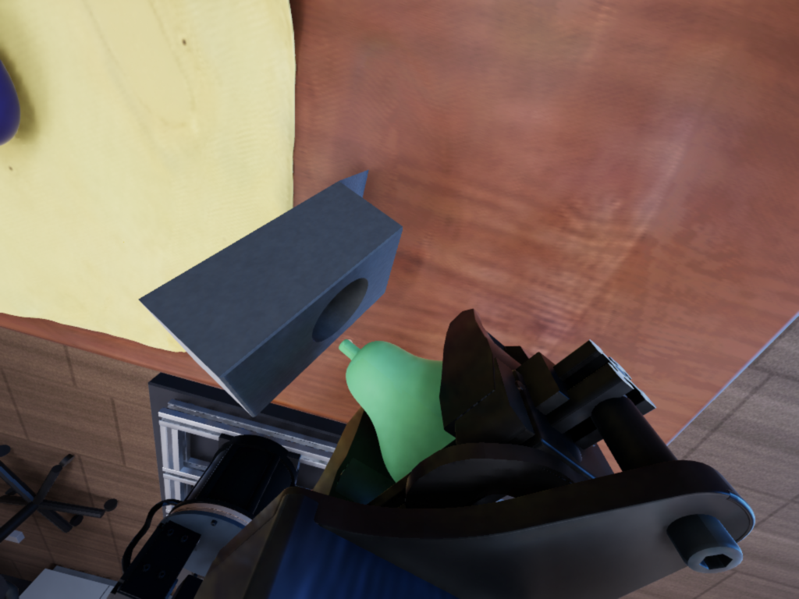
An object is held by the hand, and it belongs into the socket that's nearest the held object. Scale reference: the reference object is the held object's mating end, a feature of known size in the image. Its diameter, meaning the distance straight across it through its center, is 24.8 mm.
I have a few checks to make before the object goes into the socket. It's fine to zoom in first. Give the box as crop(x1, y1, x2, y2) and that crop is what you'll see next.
crop(210, 240, 460, 490)
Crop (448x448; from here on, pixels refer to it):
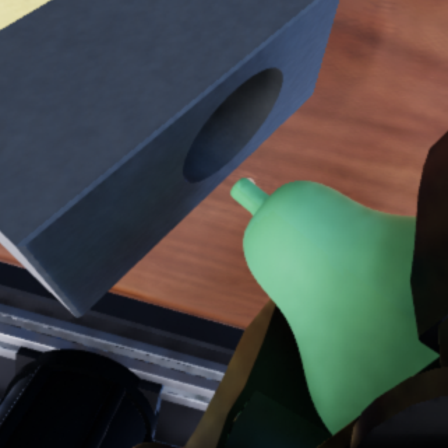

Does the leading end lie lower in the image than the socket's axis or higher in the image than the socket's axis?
lower

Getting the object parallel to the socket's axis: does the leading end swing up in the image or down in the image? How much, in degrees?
0°

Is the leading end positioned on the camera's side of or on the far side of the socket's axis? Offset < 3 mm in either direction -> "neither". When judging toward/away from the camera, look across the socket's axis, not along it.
neither
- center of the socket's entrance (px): (235, 126)
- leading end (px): (236, 184)
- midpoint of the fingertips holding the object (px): (391, 249)
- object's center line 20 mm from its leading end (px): (320, 255)
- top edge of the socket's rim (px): (282, 72)
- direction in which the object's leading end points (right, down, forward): [-0.78, -0.60, 0.19]
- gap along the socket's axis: 7.7 mm
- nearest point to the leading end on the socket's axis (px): (265, 150)
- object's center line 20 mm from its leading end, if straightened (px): (320, 255)
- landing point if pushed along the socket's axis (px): (205, 158)
